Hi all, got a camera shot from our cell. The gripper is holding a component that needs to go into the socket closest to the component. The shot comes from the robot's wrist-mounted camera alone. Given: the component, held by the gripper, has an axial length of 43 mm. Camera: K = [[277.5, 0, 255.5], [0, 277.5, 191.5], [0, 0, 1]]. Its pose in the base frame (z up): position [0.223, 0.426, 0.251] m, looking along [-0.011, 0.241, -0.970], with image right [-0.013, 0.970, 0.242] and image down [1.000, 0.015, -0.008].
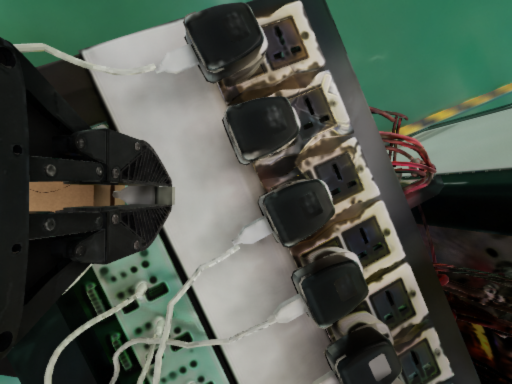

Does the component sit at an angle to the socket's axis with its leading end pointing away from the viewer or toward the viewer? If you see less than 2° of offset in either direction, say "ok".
away
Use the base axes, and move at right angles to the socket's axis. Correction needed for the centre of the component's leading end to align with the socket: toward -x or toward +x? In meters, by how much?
0.0018 m +x
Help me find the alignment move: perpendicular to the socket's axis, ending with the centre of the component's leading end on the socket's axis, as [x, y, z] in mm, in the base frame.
[1.8, 0.0, -9.4]
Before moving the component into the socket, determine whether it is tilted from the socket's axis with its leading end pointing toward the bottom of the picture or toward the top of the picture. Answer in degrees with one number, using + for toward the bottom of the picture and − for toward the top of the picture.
-1
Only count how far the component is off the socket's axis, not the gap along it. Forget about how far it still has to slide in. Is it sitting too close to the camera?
Yes
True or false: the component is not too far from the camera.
True
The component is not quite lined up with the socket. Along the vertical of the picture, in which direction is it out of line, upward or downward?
Upward
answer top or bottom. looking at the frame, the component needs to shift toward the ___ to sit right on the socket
bottom
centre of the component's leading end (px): (114, 194)
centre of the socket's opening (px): (112, 196)
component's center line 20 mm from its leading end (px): (141, 195)
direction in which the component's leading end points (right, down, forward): [-0.99, -0.02, 0.14]
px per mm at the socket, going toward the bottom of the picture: 1.4
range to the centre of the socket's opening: 22.6 cm
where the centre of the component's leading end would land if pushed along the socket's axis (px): (109, 194)
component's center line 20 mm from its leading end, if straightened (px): (145, 194)
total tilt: 22°
